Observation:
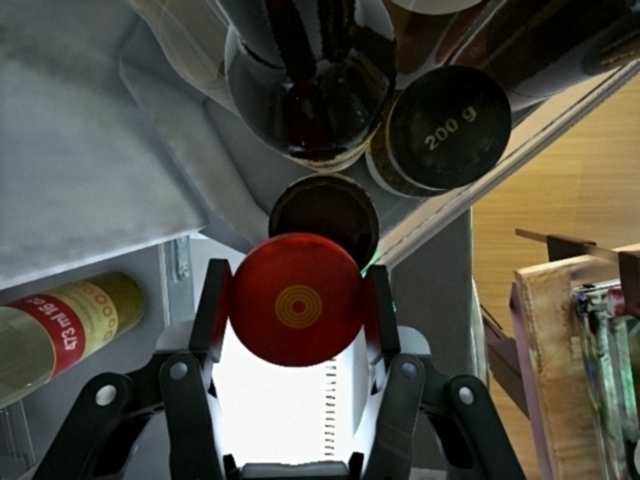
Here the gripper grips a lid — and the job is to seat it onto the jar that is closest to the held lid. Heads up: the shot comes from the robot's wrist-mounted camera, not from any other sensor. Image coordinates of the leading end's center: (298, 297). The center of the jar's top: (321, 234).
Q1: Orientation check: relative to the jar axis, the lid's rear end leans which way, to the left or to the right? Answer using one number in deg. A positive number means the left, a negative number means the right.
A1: -10

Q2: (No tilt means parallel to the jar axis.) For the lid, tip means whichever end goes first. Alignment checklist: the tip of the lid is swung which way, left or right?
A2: left

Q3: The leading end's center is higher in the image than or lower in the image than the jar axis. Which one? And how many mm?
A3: lower, 27 mm

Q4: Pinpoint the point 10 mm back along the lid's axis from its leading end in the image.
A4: (298, 306)

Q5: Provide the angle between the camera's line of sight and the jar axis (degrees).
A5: 10 degrees

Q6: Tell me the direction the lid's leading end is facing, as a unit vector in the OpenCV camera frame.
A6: [-0.08, -0.21, 0.97]

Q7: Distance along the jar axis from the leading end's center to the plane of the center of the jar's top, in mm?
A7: Unclear from nearly end-on: about 10 to 27 mm. A side view would settle it.

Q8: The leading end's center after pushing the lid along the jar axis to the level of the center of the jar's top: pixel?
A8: (305, 282)

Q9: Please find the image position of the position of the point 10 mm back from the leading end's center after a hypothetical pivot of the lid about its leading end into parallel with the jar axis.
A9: (294, 305)
